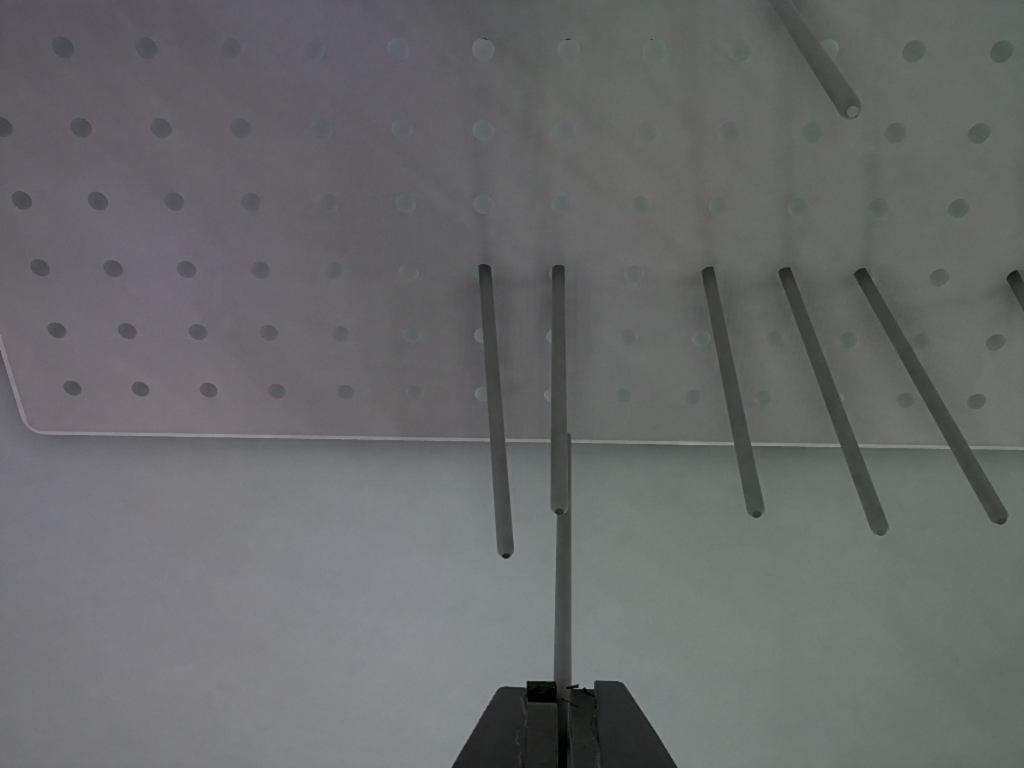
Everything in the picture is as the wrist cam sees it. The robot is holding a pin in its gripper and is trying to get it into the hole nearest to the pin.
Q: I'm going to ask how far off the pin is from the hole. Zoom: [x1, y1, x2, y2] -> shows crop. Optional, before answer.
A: [410, 310, 720, 620]
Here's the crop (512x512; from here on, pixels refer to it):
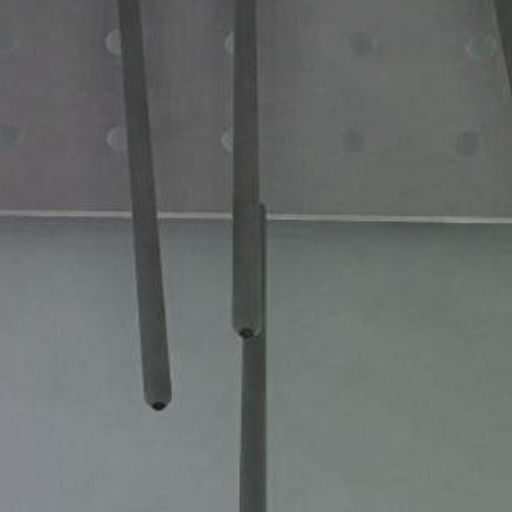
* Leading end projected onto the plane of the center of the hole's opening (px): (254, 117)
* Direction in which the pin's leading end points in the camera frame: [0.05, -0.47, 0.88]
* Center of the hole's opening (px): (236, 140)
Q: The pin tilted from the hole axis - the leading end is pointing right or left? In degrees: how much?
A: Right, 1°
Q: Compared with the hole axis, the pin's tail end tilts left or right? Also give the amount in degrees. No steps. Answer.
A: Left, 1°
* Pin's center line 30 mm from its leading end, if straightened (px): (259, 485)
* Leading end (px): (255, 206)
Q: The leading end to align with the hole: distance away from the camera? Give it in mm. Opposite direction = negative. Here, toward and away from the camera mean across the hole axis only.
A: +2.3
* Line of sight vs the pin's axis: 31°
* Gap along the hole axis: 12.6 mm
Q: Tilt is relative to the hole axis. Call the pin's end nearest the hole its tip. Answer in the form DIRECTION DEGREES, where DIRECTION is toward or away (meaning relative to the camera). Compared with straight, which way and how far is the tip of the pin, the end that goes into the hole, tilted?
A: away 6
